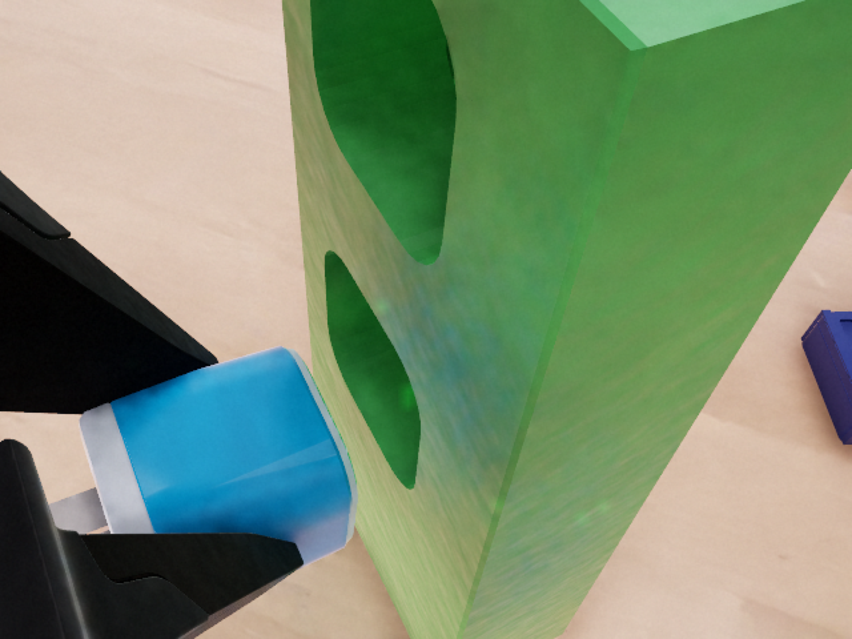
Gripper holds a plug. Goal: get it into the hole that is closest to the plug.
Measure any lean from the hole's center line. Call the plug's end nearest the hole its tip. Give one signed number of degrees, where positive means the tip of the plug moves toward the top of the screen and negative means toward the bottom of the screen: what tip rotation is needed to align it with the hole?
2
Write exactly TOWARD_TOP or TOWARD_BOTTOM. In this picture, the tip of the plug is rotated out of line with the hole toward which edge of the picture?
TOWARD_BOTTOM
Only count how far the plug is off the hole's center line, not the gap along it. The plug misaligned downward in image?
Yes
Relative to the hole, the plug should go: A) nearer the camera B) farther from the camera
A
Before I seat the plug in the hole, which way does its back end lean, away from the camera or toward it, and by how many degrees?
Toward the camera, by 2 degrees.
